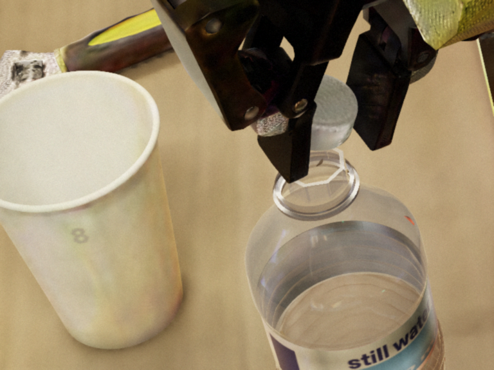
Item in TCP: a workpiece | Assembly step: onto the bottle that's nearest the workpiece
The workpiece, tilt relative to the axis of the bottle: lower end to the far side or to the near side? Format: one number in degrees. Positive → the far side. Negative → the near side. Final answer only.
9.2
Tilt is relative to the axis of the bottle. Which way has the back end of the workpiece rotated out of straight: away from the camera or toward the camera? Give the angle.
Toward the camera, 9.2°
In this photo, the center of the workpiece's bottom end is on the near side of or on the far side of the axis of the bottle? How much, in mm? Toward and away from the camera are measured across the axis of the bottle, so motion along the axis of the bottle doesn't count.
7.9 mm to the far side
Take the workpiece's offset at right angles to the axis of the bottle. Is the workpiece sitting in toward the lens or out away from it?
out
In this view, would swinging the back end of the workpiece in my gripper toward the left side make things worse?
No
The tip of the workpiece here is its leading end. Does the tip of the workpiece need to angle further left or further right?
Further right
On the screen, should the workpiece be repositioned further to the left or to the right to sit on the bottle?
It should be repositioned further to the left.
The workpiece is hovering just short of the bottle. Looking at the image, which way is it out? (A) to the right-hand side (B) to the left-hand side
A
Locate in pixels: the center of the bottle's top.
(314, 164)
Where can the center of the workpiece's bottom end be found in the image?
(313, 121)
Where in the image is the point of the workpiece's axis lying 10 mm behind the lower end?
(317, 101)
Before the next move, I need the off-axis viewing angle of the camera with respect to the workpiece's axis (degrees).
41.4
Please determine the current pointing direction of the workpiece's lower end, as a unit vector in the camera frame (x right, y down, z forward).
[-0.09, 0.62, 0.78]
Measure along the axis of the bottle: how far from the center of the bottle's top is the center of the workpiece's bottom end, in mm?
11.9 mm
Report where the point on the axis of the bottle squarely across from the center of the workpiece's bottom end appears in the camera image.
(307, 138)
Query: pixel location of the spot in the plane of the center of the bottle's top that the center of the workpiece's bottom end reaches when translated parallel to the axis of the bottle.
(319, 146)
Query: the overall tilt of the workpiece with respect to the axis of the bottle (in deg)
18.1
